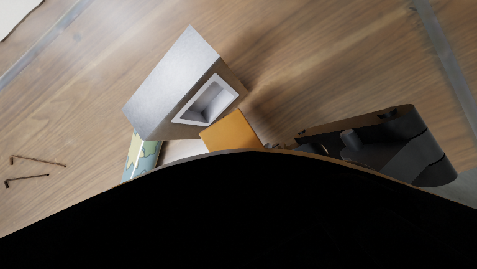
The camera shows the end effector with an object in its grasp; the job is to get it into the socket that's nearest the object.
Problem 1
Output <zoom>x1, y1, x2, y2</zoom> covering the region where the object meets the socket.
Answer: <zoom>150, 50, 280, 180</zoom>
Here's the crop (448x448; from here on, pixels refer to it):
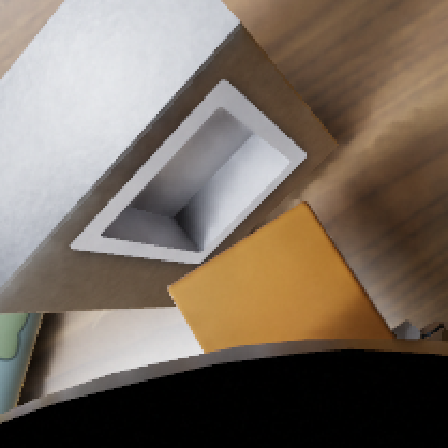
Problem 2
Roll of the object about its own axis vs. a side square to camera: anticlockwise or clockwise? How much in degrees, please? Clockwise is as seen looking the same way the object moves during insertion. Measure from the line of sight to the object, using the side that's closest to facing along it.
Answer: anticlockwise, 9°
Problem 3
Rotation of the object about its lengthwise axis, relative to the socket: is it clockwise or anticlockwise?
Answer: clockwise
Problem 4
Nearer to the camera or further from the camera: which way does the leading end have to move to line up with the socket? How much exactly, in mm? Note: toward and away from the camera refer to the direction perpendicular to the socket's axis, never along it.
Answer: nearer, 0.8 mm
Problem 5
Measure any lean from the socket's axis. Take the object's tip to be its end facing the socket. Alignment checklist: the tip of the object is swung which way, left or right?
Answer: right
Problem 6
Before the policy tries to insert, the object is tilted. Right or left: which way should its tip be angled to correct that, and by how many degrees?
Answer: Left, 10 degrees
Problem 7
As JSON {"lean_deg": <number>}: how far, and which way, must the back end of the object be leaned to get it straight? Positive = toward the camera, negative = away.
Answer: {"lean_deg": 2}
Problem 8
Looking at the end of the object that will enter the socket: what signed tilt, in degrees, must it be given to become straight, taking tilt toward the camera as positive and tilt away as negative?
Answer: -2°
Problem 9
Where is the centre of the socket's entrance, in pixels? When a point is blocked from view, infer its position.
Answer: (208, 193)
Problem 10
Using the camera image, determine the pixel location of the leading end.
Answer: (260, 257)
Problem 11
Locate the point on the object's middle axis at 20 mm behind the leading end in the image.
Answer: (293, 315)
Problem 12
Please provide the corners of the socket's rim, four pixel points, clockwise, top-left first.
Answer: (220, 105), (291, 161), (200, 253), (98, 236)
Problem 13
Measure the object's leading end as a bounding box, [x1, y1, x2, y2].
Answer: [164, 197, 331, 300]
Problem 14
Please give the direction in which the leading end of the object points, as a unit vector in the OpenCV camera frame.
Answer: [-0.50, -0.85, 0.16]
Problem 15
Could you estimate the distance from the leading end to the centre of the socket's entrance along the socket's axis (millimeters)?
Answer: 25.7 mm
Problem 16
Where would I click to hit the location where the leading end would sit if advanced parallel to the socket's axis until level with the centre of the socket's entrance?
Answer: (207, 196)
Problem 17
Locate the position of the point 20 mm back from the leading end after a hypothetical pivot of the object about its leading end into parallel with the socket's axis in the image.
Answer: (303, 308)
